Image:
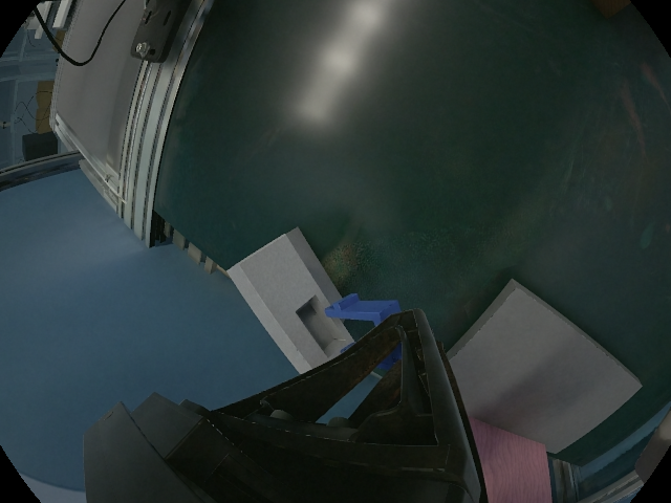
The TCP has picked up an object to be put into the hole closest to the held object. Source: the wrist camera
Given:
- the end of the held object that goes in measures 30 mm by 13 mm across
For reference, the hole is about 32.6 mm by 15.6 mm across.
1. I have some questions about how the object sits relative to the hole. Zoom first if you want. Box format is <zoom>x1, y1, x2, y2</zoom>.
<zoom>280, 250, 440, 410</zoom>
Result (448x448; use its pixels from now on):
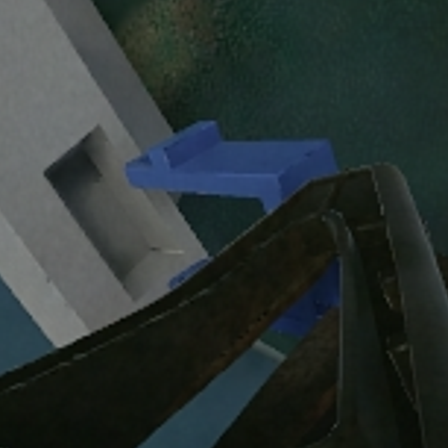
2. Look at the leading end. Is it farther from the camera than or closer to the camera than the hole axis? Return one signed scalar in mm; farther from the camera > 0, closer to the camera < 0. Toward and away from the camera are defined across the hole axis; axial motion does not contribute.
10.9
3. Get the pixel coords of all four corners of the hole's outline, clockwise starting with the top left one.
(41, 172), (99, 123), (184, 252), (135, 303)
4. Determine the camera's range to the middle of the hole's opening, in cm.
14.6 cm
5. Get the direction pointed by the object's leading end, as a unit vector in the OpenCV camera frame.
[-0.57, 0.15, 0.81]
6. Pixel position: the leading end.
(167, 222)
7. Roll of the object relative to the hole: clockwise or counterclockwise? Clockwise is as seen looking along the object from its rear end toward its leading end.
clockwise
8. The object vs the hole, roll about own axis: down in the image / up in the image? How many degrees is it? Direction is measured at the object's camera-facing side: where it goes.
up, 13 deg
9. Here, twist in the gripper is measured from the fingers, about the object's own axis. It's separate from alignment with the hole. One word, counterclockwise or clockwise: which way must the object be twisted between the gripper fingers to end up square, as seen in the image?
counterclockwise
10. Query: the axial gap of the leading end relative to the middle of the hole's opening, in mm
1.5 mm
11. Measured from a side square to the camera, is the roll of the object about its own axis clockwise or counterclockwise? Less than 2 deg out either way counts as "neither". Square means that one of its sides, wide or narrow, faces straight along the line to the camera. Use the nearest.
counterclockwise
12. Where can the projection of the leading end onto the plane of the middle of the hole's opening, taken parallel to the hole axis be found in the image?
(162, 222)
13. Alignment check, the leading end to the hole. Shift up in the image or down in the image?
up
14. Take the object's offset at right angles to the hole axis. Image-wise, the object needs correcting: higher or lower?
Higher
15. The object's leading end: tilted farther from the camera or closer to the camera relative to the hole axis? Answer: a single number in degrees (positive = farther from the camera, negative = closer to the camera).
0
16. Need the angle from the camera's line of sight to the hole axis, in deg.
32 deg
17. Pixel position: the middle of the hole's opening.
(117, 215)
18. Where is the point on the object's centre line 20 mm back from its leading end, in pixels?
(232, 231)
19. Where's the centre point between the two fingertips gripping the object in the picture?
(377, 233)
